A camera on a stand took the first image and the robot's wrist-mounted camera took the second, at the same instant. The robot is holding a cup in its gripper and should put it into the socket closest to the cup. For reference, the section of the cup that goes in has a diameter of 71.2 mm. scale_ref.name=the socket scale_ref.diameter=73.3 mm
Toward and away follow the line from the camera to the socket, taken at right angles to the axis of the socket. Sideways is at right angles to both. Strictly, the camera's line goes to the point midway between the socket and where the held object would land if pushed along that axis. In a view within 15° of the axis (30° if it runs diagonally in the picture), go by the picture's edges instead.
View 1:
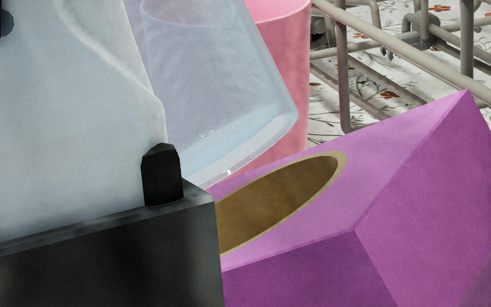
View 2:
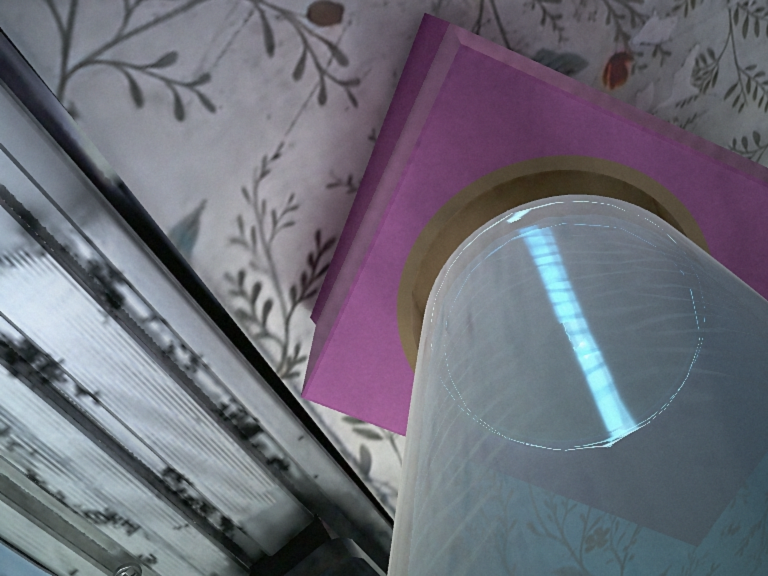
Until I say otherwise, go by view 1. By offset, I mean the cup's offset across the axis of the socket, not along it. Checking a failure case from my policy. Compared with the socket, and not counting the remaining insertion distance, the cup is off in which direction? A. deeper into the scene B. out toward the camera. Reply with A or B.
A
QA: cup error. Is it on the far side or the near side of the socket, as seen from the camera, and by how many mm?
Far side, 4 mm
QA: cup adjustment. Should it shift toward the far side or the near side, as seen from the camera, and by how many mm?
Near side, 4 mm
